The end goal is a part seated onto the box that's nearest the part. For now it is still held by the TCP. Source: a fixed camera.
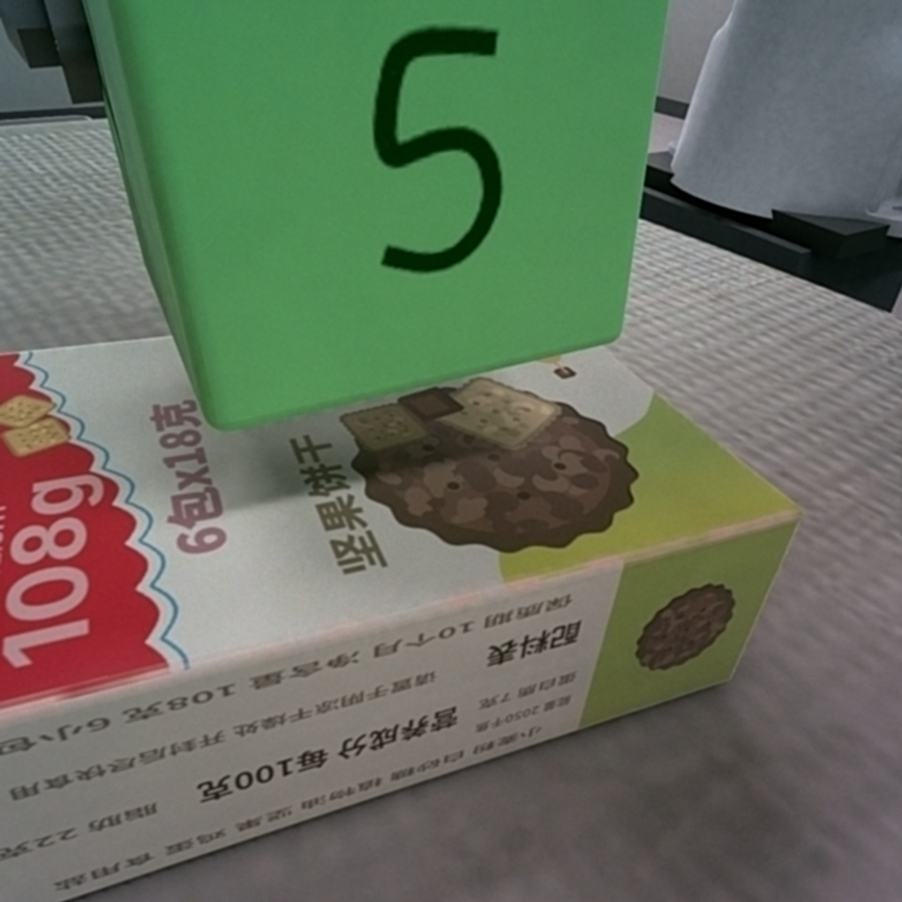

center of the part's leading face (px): [364, 304]
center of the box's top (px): [345, 427]
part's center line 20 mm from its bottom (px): [356, 199]
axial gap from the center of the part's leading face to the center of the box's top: 23.6 mm
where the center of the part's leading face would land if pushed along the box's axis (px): [363, 409]

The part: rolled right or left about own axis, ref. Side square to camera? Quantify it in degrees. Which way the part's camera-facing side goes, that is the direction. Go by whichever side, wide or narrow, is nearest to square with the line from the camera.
right, 17°

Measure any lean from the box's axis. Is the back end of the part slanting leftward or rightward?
It slants leftward.

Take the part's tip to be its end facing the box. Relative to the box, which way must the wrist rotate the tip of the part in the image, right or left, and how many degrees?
Left, 5 degrees

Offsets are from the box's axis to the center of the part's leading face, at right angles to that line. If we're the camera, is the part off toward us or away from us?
away from us

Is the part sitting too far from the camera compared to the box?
Yes

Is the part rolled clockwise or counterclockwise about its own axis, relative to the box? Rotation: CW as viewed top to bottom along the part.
counterclockwise

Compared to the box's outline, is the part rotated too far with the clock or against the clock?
against

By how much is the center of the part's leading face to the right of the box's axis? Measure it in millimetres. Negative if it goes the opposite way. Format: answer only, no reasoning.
3.6

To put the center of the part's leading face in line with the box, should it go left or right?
left

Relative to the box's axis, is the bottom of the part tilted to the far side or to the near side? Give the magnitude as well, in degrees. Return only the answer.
far side, 1°

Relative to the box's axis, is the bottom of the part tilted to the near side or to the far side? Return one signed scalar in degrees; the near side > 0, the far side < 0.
-1
